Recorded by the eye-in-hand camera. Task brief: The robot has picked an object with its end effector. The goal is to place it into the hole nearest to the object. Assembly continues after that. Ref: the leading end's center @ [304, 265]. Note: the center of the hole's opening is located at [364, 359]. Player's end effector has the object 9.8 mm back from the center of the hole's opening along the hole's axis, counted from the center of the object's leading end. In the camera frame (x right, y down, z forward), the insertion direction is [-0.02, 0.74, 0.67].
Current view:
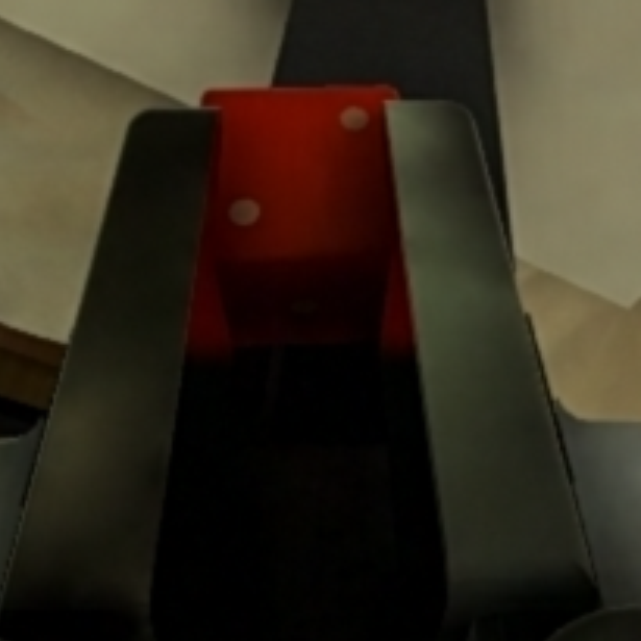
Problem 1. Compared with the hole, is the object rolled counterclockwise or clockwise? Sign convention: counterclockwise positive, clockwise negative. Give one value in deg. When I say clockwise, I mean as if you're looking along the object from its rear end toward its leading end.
7

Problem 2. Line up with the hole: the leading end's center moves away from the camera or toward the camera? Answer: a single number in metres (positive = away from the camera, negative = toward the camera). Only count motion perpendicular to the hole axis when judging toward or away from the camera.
-0.0030

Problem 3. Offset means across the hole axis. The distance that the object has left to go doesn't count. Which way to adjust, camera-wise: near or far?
Near.

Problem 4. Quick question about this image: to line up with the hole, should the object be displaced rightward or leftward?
It should be displaced rightward.

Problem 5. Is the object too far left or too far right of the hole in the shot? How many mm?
Left, 5.8 mm

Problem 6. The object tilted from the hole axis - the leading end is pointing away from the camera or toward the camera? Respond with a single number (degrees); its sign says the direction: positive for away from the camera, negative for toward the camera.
14

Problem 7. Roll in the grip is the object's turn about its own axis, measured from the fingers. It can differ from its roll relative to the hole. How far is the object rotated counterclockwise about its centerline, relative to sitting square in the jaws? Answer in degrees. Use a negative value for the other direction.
1

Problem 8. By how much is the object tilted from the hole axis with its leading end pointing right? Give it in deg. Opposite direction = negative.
-1
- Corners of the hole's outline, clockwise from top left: [283, 282], [456, 293], [462, 450], [256, 435]
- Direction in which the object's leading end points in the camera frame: [-0.03, 0.55, 0.83]
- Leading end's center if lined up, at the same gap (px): [368, 291]
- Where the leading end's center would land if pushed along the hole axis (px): [305, 333]
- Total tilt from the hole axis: 14°
